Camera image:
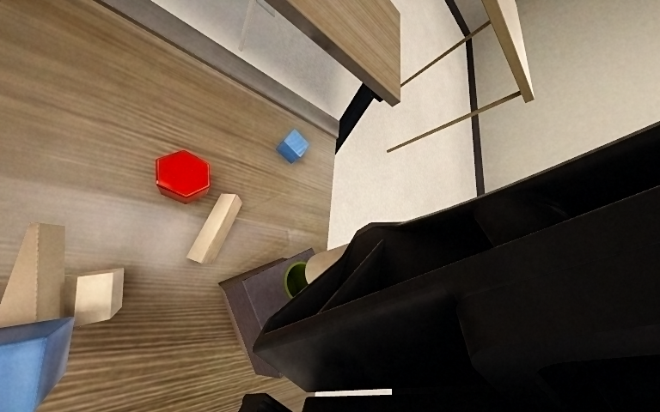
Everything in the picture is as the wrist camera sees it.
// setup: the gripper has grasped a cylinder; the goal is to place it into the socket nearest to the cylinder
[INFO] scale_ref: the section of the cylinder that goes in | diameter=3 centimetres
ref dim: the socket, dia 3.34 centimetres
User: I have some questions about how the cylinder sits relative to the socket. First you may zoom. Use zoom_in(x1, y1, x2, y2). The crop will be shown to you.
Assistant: zoom_in(250, 210, 360, 320)
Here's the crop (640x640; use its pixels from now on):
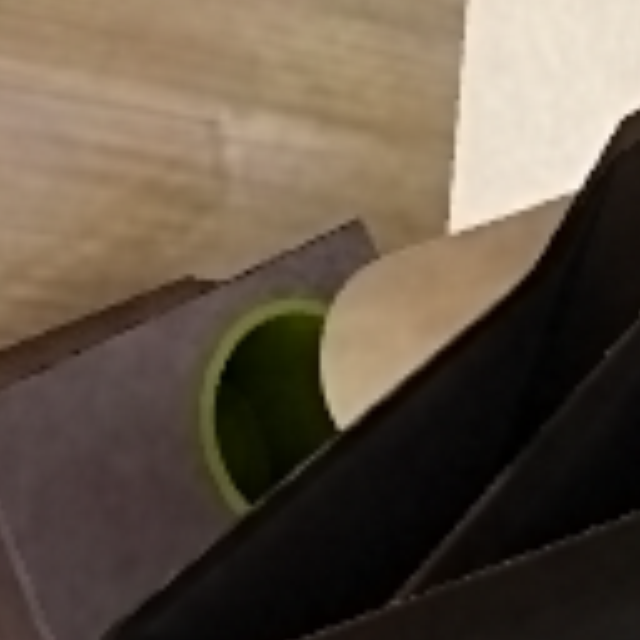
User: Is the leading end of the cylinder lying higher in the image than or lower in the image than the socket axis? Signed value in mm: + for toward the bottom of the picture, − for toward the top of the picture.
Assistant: -1.6
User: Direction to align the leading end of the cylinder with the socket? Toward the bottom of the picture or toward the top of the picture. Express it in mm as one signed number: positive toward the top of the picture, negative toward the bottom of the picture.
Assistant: -1.6
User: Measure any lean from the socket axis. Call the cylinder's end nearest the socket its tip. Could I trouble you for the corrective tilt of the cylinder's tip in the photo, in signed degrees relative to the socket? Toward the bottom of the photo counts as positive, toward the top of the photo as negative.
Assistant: +6°
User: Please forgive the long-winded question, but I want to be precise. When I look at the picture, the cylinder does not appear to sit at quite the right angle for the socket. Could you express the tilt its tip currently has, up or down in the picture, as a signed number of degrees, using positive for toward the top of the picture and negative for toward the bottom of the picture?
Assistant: +6°
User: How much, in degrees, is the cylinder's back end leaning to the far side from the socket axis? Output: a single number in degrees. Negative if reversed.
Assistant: -10
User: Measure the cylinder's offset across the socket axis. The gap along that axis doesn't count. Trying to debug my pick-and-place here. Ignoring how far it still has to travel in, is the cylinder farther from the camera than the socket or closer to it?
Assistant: Closer
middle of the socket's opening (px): [307, 416]
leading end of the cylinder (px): [413, 359]
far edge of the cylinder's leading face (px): [495, 328]
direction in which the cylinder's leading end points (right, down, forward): [-0.55, 0.36, 0.75]
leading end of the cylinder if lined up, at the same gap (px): [434, 364]
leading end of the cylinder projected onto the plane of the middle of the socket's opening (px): [287, 412]
